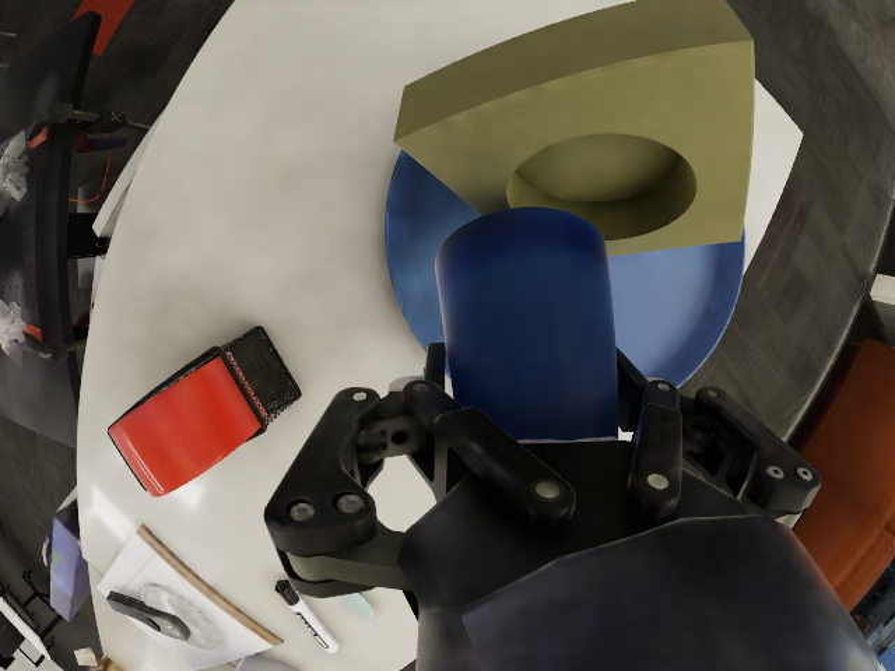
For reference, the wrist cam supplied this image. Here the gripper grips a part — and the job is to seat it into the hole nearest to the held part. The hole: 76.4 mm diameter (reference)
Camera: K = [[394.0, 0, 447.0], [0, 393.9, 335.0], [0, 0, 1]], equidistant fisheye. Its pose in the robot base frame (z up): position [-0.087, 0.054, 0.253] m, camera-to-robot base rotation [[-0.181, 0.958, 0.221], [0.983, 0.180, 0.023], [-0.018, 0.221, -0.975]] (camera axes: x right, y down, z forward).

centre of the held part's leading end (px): [521, 264]
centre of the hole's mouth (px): [603, 197]
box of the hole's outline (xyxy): [506, 133, 696, 240]
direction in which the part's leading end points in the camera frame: [-0.02, -0.92, 0.40]

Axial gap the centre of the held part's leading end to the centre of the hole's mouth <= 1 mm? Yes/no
no
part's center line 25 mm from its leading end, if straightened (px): [520, 319]
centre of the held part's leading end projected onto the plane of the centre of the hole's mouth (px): [521, 228]

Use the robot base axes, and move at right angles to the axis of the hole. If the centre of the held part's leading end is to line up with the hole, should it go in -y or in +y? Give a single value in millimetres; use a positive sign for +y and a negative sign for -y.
24.8

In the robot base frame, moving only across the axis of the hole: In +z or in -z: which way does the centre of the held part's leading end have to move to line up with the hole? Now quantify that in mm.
30.3 mm +z

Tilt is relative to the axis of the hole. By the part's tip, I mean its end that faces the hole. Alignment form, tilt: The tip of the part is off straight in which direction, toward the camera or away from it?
The tip is off straight by 9.4° away from the camera.

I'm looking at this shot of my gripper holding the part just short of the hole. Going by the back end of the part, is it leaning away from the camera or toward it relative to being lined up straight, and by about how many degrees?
Toward the camera, 9.4°

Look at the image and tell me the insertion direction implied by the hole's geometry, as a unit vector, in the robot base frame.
[-0.90, -0.10, -0.43]

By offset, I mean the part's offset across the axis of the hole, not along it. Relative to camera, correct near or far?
Near

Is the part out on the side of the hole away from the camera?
Yes

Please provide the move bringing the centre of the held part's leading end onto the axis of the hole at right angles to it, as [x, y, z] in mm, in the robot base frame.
[-17.3, 24.8, 30.3]

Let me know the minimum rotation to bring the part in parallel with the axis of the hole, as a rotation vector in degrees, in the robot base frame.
[1, 11, -4]

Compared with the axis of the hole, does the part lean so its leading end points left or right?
left

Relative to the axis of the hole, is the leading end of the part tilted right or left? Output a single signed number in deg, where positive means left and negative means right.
7.9
